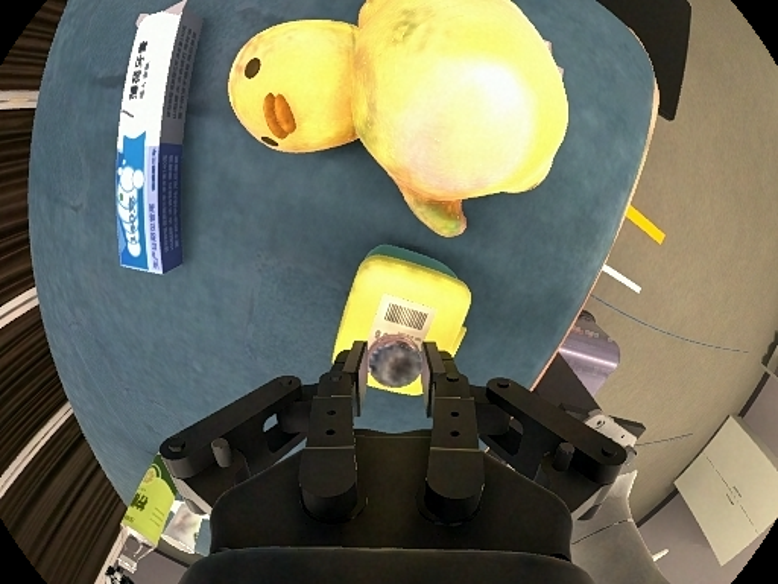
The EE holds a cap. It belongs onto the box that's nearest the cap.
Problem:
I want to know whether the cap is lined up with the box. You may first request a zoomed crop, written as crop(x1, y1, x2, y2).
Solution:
crop(340, 250, 560, 470)
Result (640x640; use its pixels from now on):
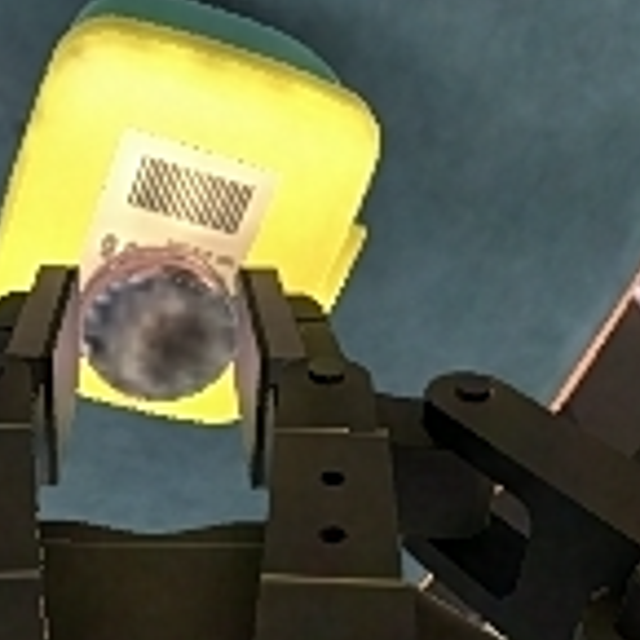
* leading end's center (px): (156, 315)
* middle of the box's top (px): (168, 261)
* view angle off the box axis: 31°
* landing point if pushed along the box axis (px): (156, 235)
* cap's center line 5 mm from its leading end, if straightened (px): (156, 331)
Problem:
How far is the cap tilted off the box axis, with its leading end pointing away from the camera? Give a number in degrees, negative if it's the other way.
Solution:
+5
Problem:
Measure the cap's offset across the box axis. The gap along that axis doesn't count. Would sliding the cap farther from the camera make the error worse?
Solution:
No
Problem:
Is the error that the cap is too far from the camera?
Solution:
No
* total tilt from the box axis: 5°
